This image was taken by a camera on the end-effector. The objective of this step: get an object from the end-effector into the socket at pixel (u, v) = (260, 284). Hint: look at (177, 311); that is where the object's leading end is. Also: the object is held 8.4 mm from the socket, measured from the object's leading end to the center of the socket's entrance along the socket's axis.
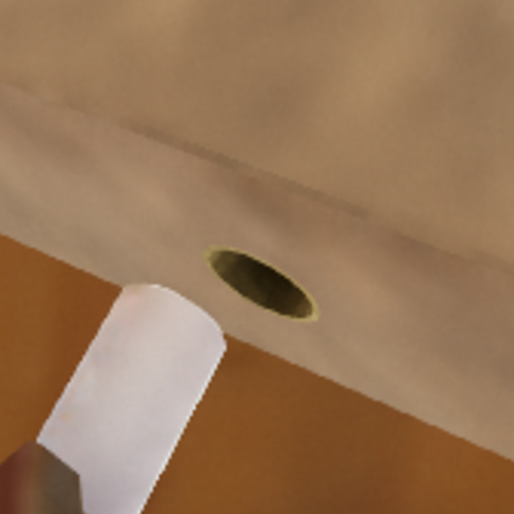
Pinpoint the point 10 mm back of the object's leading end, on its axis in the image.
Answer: (96, 459)
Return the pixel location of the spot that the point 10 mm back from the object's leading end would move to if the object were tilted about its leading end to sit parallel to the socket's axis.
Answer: (97, 459)
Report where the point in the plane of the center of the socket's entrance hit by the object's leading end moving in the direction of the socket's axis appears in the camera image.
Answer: (238, 199)
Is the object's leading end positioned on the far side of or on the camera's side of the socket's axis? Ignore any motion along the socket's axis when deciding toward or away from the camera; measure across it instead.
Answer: Camera's side
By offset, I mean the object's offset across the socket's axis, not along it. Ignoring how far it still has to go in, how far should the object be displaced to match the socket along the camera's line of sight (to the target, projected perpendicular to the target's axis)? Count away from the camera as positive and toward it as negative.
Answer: +12 mm
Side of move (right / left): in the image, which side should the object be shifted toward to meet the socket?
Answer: Right
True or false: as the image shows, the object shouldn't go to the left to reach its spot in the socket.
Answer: True
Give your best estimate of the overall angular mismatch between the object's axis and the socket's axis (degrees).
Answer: 0.2
